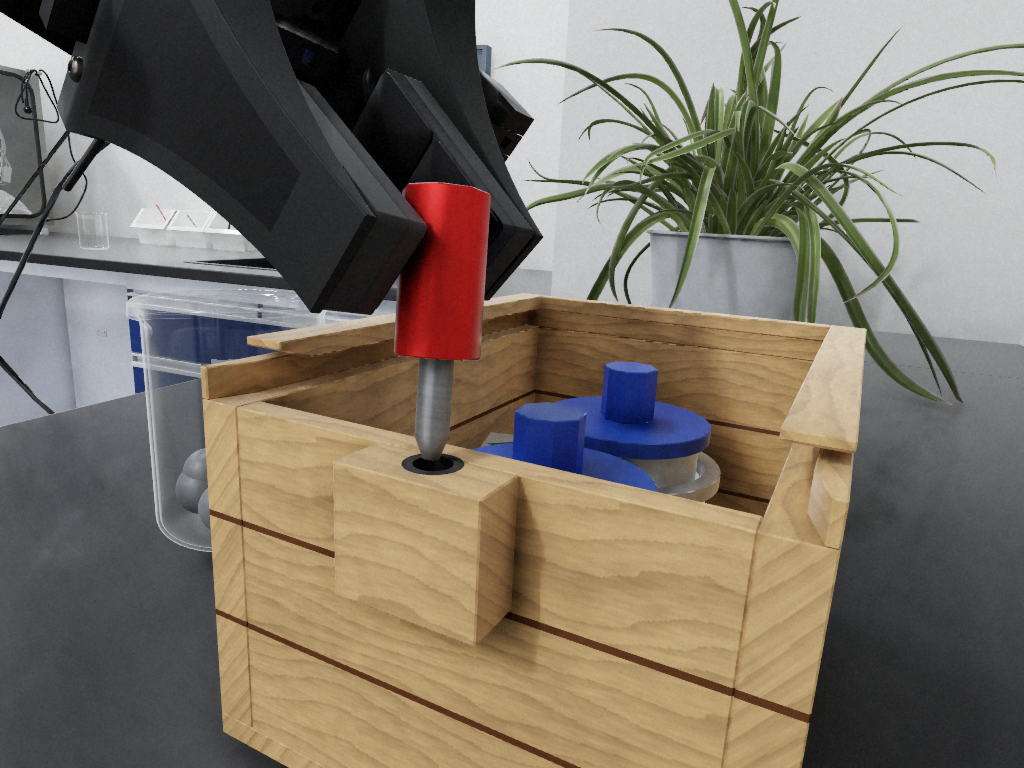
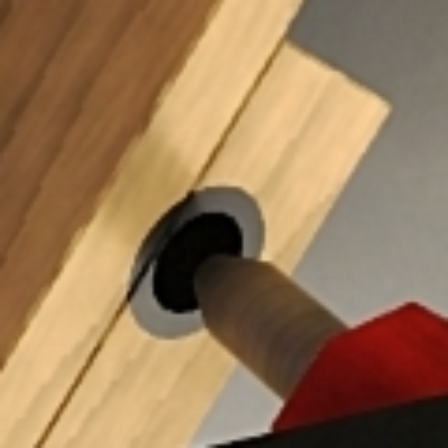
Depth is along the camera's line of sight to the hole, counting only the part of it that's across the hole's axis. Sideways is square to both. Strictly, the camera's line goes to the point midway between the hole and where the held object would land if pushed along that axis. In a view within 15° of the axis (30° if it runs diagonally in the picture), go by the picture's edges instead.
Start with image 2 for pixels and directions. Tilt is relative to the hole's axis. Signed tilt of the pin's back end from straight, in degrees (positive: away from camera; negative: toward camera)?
-8°
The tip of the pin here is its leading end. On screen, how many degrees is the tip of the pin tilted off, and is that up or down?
4°, up
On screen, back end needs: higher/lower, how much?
Higher, 4°
